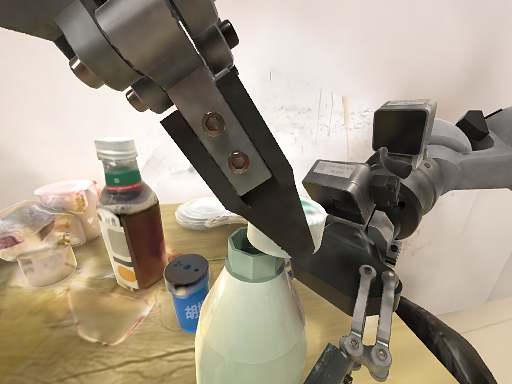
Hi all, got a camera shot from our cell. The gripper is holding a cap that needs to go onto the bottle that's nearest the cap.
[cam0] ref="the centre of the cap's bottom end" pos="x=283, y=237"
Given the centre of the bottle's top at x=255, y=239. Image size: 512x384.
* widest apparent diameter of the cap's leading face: 74 px
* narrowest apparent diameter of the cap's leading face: 38 px
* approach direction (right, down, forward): [-0.02, 0.93, 0.36]
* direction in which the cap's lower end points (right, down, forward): [-0.07, 0.94, 0.33]
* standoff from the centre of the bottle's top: 4.0 mm
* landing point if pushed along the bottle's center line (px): x=282, y=245
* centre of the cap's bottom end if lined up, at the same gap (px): x=256, y=231
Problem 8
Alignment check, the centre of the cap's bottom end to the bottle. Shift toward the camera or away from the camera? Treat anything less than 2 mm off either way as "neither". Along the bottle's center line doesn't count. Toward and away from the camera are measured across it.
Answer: away
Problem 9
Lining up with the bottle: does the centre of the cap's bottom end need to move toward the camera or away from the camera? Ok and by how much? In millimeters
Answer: away, 3.5 mm
